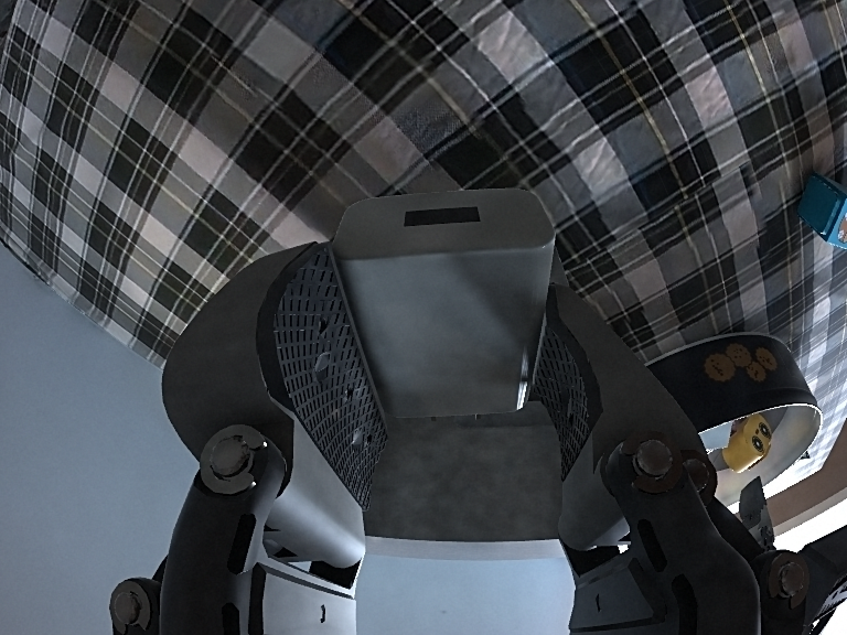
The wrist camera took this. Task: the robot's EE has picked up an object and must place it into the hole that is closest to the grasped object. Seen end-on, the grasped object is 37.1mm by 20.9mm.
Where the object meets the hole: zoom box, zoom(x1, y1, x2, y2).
zoom(230, 160, 640, 570)
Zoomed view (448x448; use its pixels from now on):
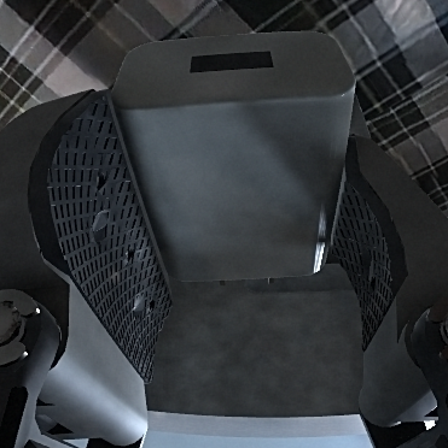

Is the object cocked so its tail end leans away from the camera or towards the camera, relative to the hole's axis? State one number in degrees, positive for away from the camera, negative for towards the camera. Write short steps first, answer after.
If it were straight, the object would be seen about 33° from end-on
It's seen about 31° from end-on
Its tail end leans 33 - 31 = 2° towards the camera, so its leading end points away from the camera
Answer: -2

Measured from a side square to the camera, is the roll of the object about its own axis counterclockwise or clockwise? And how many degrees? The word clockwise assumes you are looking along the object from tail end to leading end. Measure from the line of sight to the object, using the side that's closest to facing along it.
clockwise, 1 degree

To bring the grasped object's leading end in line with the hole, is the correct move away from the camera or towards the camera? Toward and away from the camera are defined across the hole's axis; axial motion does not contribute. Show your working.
Leading end at [246, 277], hole at [305, 259]
Gap along the axis ≈ 8.2 mm
Pushed straight in, it lands at [248, 293]
Its miss has a component of 34.0 px towards the camera
Scale that way ≈ 2.86 px/mm
Offset = 34.0 / 2.86 = 11.9 mm
Answer: away

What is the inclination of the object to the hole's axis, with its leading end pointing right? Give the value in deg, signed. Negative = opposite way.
-1

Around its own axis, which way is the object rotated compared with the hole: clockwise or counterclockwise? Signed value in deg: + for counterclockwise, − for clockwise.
4

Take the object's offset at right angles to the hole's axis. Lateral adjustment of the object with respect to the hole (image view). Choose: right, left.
Right

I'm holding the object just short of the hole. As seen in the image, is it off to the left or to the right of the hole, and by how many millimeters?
To the left, 16.5 mm

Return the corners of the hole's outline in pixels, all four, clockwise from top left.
[242, 231], [363, 228], [374, 288], [239, 292]

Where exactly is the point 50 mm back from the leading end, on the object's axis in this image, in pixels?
[236, 129]

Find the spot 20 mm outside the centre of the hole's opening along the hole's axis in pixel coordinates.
[310, 215]

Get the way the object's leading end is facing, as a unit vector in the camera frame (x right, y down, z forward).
[0.10, 0.71, 0.69]

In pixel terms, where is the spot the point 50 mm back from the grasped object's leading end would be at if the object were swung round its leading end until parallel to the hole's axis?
[232, 123]

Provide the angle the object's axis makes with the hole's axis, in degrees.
2 degrees
